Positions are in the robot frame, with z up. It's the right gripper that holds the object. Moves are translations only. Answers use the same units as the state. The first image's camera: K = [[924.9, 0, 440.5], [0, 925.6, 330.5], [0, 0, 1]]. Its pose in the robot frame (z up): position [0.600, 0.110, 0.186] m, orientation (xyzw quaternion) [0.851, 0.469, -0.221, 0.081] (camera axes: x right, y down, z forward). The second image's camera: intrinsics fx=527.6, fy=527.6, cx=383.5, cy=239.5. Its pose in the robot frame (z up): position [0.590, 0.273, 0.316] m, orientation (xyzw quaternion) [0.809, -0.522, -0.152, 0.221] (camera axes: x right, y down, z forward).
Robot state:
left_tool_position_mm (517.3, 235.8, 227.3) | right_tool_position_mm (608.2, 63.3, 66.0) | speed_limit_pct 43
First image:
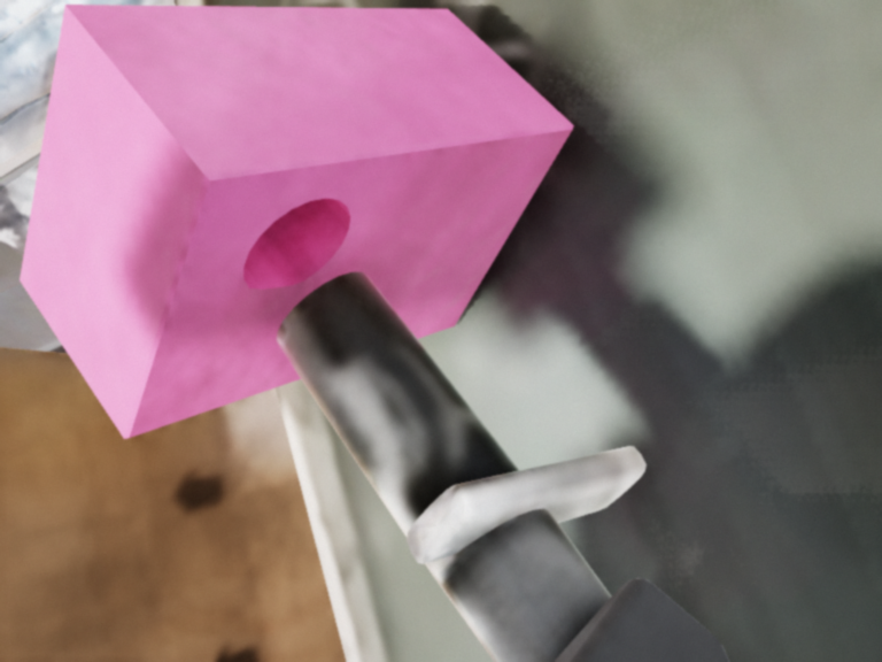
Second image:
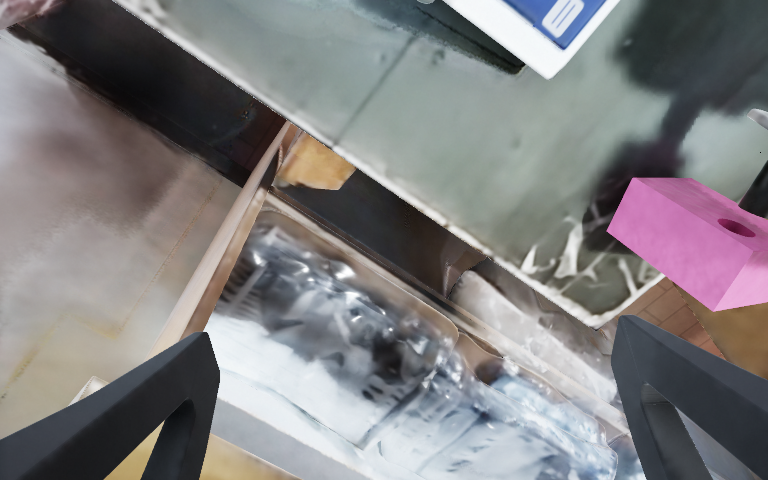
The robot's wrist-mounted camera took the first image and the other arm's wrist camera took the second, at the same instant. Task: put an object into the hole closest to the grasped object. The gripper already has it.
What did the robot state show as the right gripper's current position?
(608.2, 63.3, 66.0)
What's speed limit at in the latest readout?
43%
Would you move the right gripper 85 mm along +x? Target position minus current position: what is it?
(85.0, 0.0, 0.0)
